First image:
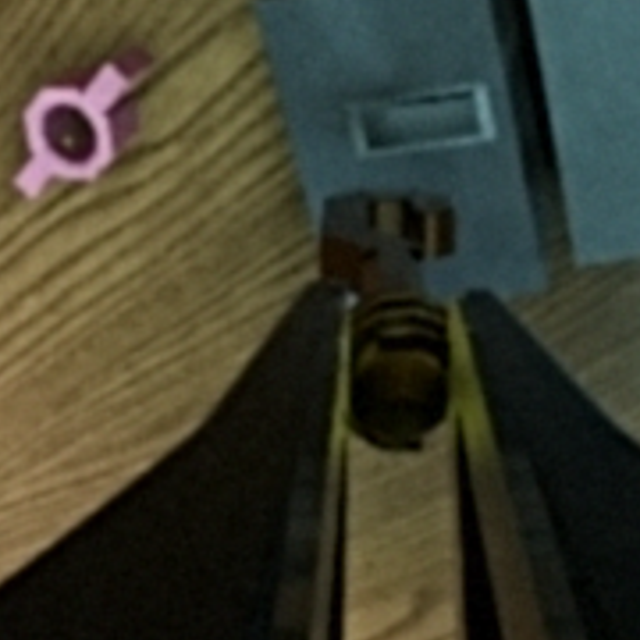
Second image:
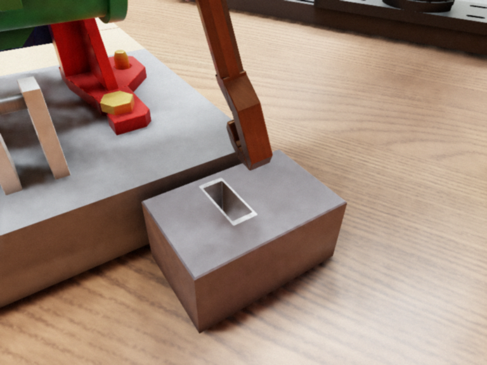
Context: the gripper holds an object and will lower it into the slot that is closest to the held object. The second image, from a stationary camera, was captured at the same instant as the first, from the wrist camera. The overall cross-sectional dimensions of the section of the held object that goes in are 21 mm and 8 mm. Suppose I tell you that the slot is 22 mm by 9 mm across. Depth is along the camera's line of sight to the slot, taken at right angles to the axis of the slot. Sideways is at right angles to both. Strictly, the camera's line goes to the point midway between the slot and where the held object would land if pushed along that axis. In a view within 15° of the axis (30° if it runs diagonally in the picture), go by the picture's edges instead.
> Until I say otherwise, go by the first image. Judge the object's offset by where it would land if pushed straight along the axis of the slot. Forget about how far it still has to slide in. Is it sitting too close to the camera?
No
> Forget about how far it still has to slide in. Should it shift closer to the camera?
Yes
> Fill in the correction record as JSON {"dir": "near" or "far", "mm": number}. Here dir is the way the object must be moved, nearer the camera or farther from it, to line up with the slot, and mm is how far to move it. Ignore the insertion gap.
{"dir": "near", "mm": 9.8}
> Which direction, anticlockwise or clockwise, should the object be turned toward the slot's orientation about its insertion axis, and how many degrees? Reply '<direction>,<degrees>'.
anticlockwise,11
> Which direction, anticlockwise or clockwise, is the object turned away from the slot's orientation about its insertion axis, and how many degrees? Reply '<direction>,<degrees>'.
clockwise,11
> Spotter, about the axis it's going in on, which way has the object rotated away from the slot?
Clockwise
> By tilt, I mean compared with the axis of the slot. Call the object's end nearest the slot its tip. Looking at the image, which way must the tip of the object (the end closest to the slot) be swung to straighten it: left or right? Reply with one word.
right
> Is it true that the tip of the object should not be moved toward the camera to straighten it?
No
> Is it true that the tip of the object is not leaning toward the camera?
Yes
